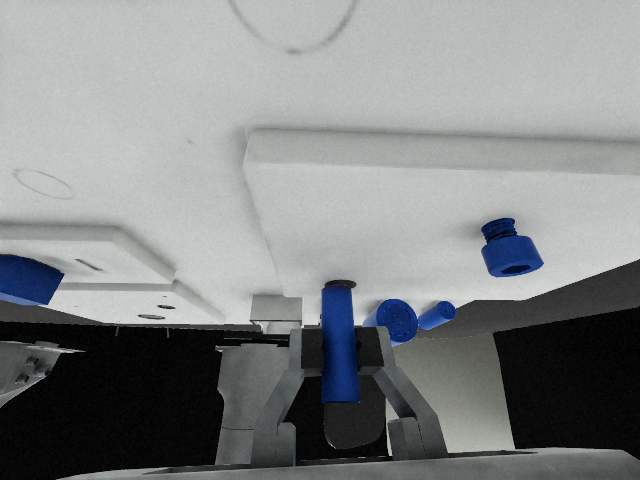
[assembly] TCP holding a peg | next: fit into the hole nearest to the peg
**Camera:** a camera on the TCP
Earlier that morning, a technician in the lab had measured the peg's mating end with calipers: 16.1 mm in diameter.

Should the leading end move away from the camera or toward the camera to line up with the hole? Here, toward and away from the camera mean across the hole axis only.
toward
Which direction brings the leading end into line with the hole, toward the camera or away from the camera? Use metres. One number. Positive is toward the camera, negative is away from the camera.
+0.003
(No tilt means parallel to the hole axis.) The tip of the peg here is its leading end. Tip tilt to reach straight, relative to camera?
5.1° toward the camera.
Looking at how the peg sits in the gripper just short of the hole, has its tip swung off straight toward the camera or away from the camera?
Its tip has swung 5.1° away from the camera.
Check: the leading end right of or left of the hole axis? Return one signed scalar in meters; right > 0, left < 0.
-0.002
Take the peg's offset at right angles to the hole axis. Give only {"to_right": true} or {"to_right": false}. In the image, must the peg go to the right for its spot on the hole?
{"to_right": true}
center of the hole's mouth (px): [340, 285]
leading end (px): [336, 290]
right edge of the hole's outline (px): [356, 285]
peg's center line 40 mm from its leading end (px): [340, 375]
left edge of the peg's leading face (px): [321, 290]
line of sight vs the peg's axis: 67.1°
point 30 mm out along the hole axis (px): [343, 347]
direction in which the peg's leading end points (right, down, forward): [-0.01, -0.82, 0.57]
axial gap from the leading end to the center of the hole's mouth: 0.002 m
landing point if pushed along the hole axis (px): [336, 287]
